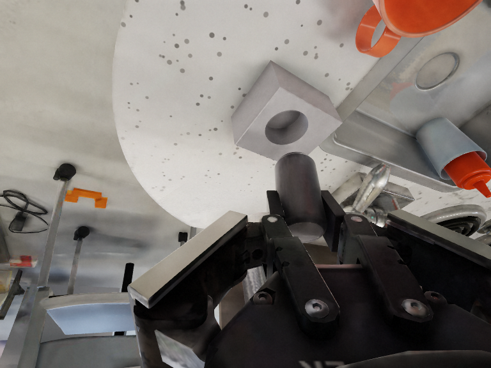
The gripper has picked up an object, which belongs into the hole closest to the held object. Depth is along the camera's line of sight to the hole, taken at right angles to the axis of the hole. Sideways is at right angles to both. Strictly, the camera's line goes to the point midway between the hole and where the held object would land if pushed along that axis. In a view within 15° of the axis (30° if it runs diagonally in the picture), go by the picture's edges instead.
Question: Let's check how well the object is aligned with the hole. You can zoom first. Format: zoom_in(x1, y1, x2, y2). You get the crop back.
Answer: zoom_in(120, 40, 350, 270)
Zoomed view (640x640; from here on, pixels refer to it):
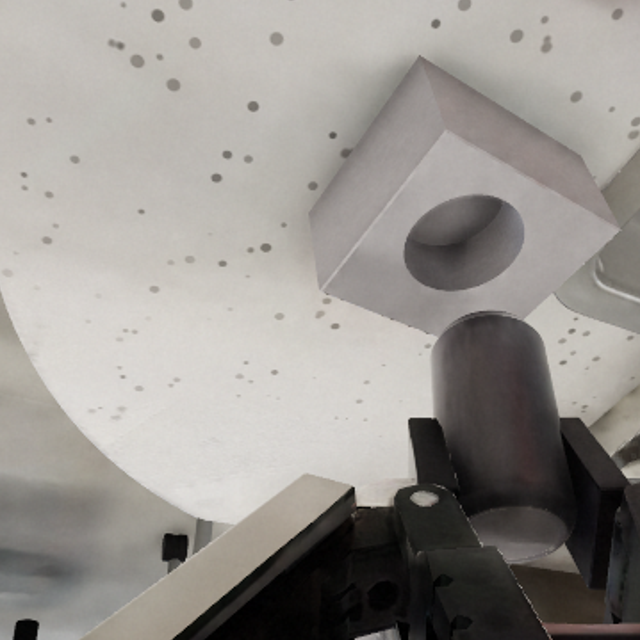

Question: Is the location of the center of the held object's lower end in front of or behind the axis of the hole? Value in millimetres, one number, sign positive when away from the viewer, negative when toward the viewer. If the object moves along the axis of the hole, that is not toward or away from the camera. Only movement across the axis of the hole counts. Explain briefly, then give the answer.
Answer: Leading end at [485, 346], hole at [464, 245]
Gap along the axis ≈ 20.8 mm
Pushed straight in, it lands at [467, 288]
Its miss has a component of 41.4 px away from the viewer
Scale that way ≈ 2.8 px/mm
Offset = 41.4 / 2.8 = 14.8 mm
Answer: 14.8

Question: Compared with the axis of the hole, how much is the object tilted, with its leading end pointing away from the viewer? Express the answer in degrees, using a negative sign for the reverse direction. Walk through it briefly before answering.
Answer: Leading end at [485, 346]
50 mm back along its center line: [507, 518]
If it were straight, that would be at [541, 523]
The difference has a component of 11.1 px toward the viewer
At about 2.23 px/mm, that's 11.1 / 2.23 = 5.0 mm
Its back end leans asin(5.0 / 50) = 6° that way, so its leading end points away from the viewer
Answer: 6

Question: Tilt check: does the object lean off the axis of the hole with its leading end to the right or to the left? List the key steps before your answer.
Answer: Leading end at [485, 346]
50 mm back along its center line: [507, 518]
If it were straight, that would be at [541, 523]
The difference has a component of 30.5 px to the left
At about 4.96 px/mm, that's 30.5 / 4.96 = 6.1 mm
Its back end leans asin(6.1 / 50) = 7° that way, so its leading end points to the right
Answer: right

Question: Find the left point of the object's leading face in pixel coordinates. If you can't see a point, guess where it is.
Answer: [436, 357]

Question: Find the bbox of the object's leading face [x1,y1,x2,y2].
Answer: [435, 308, 536, 379]

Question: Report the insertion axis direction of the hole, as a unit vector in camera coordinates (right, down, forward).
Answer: [-0.12, -0.78, 0.62]

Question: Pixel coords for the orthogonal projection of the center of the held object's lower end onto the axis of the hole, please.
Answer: [483, 304]
